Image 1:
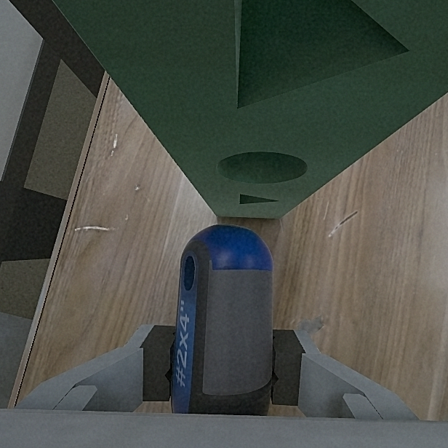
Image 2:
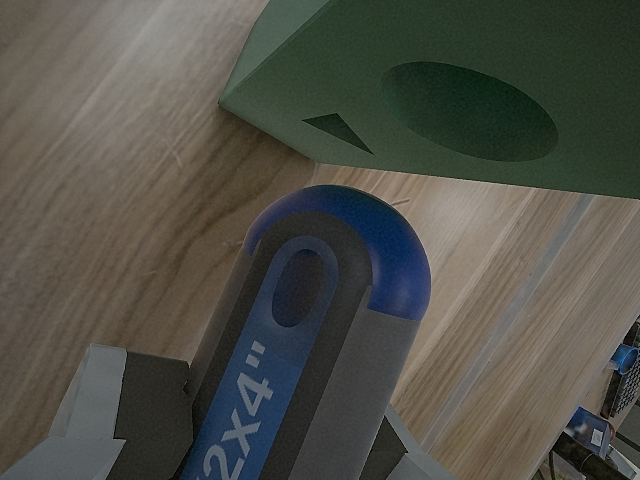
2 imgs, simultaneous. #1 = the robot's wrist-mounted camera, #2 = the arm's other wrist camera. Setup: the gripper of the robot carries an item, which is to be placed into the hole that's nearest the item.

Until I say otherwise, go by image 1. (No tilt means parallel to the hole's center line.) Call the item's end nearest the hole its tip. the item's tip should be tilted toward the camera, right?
yes
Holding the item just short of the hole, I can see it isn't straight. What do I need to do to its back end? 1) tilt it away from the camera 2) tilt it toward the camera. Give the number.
1
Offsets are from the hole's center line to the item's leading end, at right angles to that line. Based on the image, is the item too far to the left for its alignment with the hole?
Yes
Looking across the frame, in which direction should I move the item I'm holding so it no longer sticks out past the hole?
To the right.
